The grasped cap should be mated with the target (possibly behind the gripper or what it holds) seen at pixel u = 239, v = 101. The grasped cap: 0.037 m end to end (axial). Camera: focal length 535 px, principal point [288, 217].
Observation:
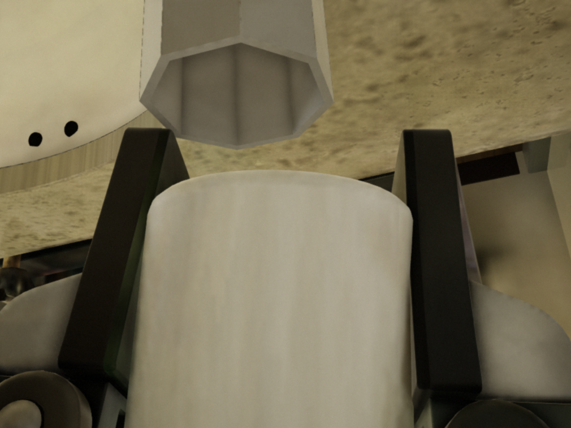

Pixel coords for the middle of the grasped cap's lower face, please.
[282, 209]
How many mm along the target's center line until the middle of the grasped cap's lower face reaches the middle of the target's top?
19.5 mm
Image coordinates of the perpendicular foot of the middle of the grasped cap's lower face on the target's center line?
[242, 217]
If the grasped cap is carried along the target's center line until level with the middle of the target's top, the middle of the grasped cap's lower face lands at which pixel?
[274, 91]
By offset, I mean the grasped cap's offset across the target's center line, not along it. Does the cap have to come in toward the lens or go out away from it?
out
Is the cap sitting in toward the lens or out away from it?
in
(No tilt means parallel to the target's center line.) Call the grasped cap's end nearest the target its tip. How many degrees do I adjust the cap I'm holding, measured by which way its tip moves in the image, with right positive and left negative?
-5°
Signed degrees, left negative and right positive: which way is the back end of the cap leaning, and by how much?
-5°
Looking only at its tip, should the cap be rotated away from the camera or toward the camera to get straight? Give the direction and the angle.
Away from the camera, 6°
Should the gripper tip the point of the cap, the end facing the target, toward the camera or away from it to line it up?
Away from it
